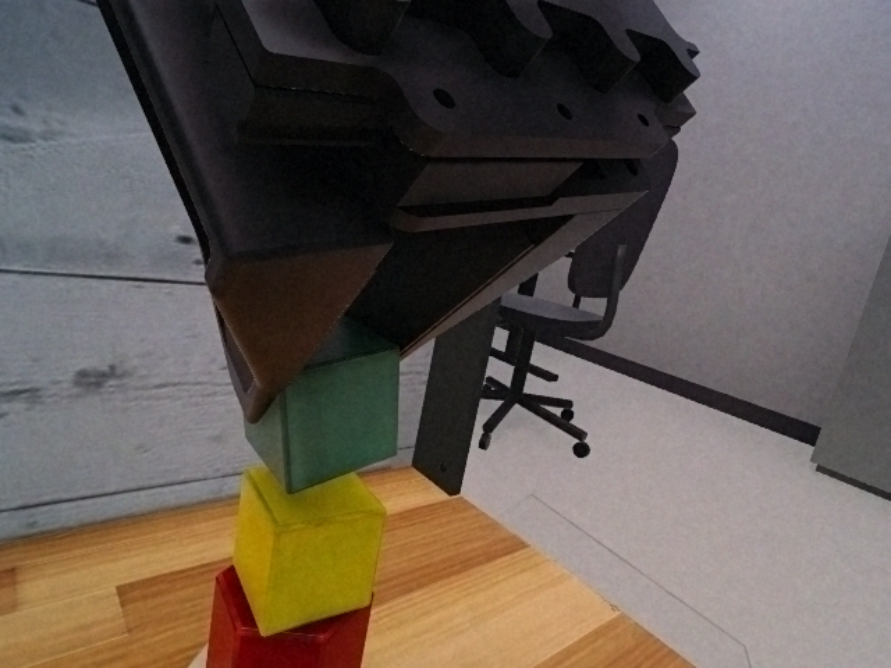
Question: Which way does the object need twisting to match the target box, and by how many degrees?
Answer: Clockwise, 5°
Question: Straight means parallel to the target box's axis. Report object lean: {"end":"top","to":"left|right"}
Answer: {"end":"top","to":"left"}
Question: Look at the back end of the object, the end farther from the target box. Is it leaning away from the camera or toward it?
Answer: Toward it
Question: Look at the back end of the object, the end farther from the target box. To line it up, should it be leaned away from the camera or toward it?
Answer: Away
